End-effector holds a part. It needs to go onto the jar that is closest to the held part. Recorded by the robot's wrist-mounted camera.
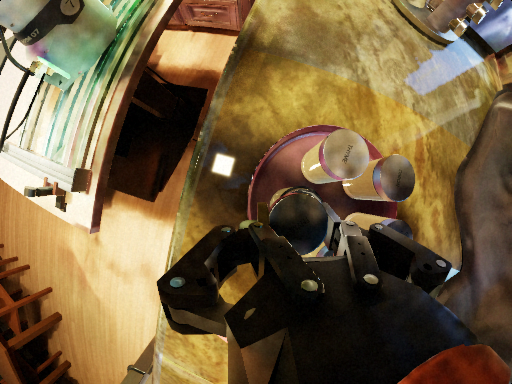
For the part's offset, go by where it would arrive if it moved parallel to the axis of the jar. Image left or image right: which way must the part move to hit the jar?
Image right
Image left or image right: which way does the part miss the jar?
Image left
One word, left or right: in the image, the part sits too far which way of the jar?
left
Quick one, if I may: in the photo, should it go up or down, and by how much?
Up, 5.9 mm
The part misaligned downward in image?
Yes
